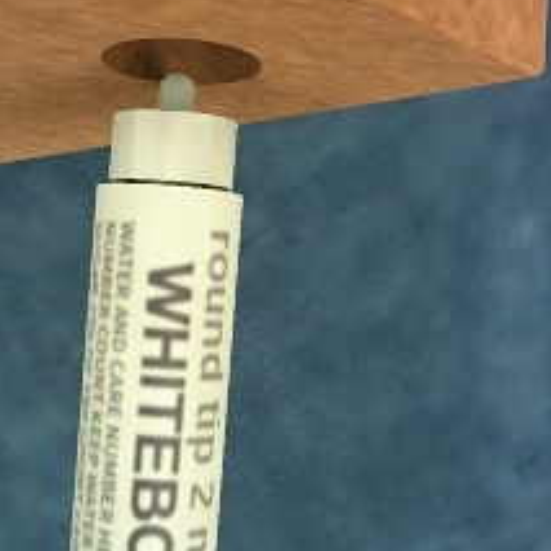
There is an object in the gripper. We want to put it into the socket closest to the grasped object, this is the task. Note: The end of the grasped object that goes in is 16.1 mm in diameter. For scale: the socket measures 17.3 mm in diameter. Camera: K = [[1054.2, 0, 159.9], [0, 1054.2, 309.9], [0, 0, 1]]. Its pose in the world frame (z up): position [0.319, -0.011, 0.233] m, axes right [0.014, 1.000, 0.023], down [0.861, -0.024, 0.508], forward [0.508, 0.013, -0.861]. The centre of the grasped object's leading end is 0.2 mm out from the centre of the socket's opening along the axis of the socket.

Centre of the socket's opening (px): [181, 63]
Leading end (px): [178, 72]
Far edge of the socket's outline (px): [180, 84]
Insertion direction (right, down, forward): [0.07, -1.00, 0.05]
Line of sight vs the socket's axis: 74°
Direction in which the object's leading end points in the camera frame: [0.07, -1.00, -0.04]
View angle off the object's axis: 80°
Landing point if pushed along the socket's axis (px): [178, 70]
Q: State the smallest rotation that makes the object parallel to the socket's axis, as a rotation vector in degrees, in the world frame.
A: [-1, -5, 0]
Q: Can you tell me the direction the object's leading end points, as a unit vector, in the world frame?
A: [-0.88, 0.10, -0.47]
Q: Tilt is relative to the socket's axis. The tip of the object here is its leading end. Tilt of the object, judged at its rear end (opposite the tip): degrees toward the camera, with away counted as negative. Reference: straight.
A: -5°
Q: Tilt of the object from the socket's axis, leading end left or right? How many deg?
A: 0°
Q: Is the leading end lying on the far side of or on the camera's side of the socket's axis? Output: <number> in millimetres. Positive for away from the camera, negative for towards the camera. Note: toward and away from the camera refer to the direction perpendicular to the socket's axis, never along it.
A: 2.9
